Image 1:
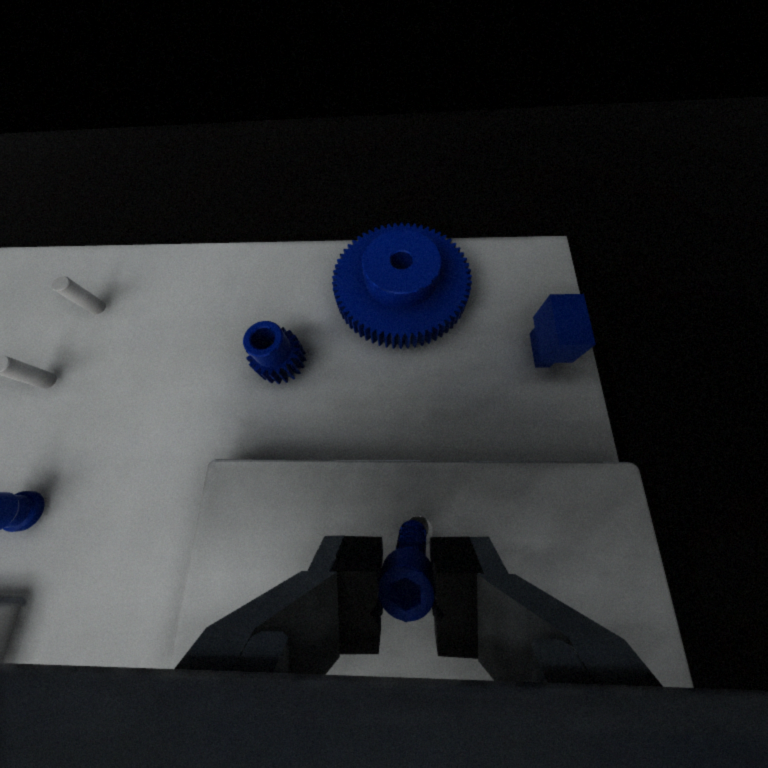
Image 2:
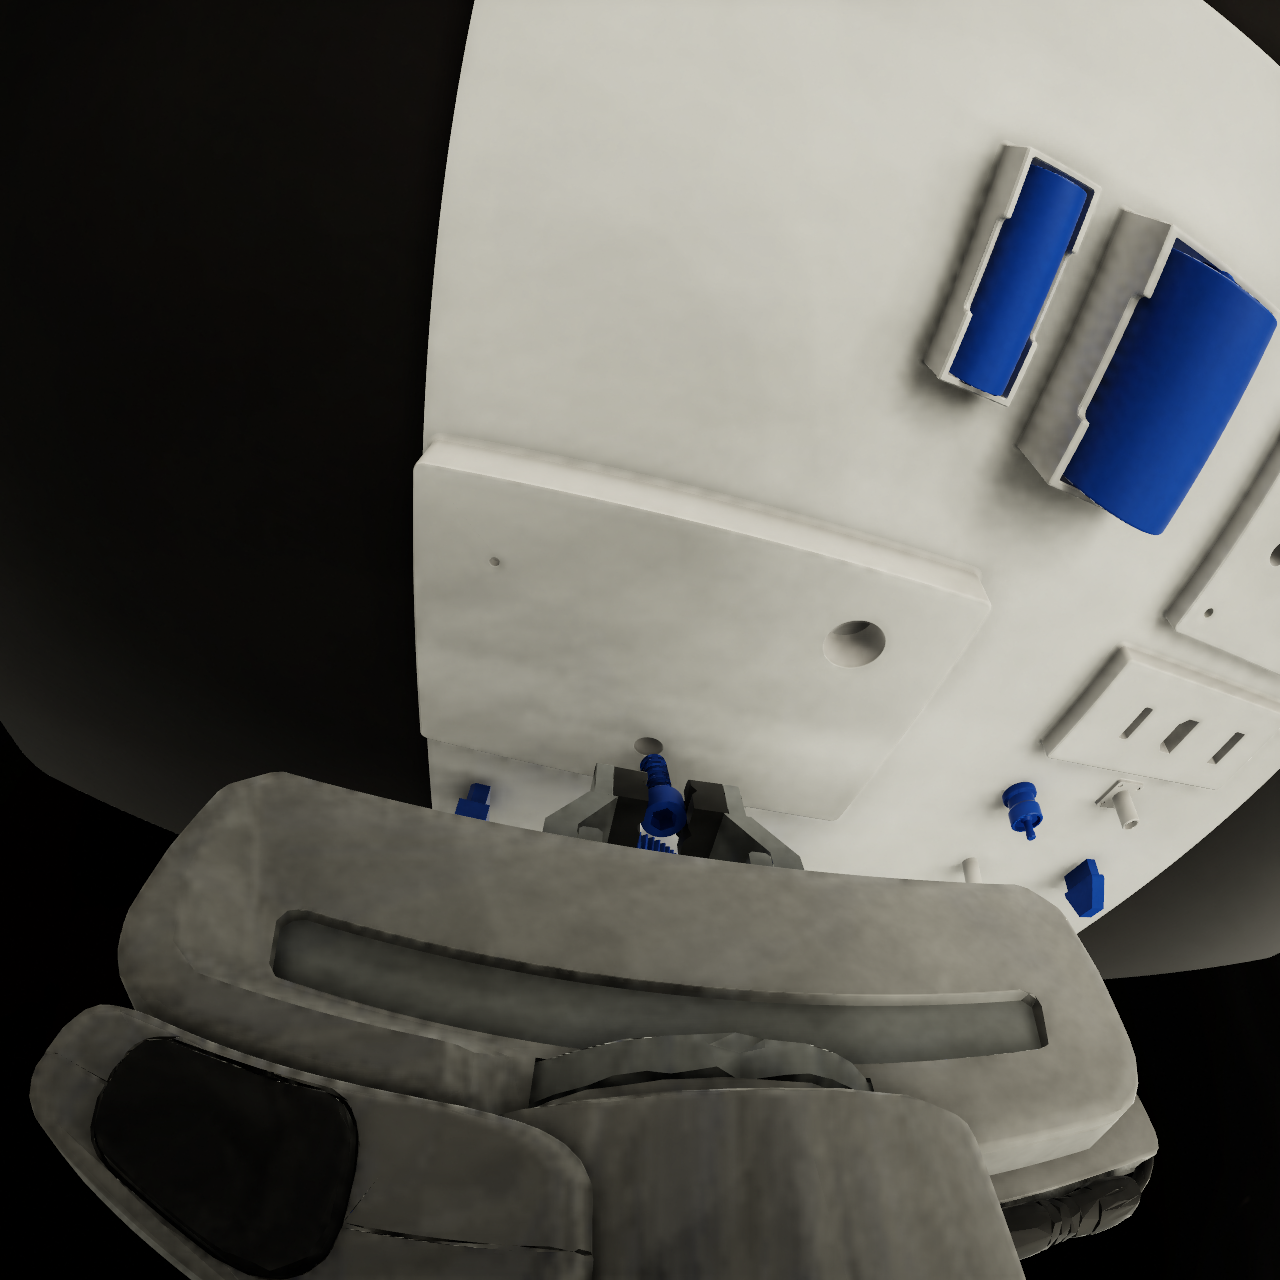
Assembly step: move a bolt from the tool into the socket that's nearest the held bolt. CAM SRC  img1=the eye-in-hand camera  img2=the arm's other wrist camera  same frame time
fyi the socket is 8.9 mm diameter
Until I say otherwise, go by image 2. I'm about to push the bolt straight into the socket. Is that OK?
Not yet. Swing the bolt's back end 9° to the left and 21° further from the camera, pivoting on its leading end. Move the bolt 2.1 mm to the left and 0.6 mm nearer to the camera. Then slide it straight in.

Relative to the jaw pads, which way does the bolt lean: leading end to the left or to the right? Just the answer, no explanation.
left
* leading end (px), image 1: (412, 532)
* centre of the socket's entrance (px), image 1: (418, 531)
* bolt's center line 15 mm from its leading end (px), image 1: (409, 560)
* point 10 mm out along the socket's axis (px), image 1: (420, 534)
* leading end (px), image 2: (653, 765)
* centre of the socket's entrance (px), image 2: (648, 747)
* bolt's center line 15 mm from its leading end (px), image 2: (658, 793)
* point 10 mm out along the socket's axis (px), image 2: (645, 772)
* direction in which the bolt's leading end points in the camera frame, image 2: [-0.09, -0.37, 0.92]
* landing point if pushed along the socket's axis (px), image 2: (654, 748)
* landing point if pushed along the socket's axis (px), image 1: (411, 530)
